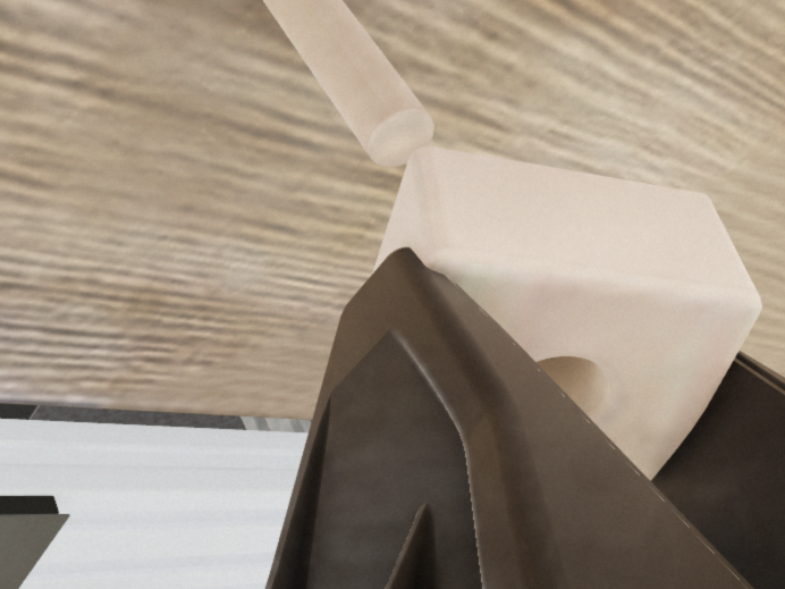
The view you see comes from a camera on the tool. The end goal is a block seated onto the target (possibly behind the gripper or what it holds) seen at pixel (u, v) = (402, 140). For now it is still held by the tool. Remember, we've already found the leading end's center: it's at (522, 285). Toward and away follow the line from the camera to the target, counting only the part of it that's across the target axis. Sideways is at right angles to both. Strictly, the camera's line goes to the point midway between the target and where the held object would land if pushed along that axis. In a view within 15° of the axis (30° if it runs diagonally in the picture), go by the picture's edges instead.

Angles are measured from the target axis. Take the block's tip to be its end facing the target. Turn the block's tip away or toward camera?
toward
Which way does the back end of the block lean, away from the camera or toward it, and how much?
Toward the camera, 17 degrees.
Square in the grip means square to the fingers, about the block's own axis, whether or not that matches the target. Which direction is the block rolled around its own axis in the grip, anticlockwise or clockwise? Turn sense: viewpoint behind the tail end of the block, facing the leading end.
Anticlockwise
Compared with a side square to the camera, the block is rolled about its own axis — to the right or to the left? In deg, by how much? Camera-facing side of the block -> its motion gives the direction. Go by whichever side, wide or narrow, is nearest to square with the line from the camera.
30° right
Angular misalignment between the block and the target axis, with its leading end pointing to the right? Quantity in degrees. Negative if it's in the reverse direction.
14
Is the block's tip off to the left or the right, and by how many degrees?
The right, 14°
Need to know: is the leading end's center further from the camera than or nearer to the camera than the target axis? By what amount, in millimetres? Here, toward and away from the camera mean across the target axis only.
6.8 mm nearer
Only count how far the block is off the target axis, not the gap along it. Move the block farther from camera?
Yes
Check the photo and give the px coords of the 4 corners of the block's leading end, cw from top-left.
(414, 140), (715, 194), (609, 402), (337, 372)
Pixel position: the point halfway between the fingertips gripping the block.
(528, 319)
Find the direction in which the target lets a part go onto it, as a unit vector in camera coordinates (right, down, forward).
[-0.49, -0.63, 0.61]
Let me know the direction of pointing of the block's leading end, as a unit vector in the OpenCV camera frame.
[-0.16, -0.58, 0.80]
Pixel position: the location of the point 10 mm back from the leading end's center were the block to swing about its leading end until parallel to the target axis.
(575, 359)
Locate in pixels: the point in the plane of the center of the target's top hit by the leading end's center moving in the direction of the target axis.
(388, 101)
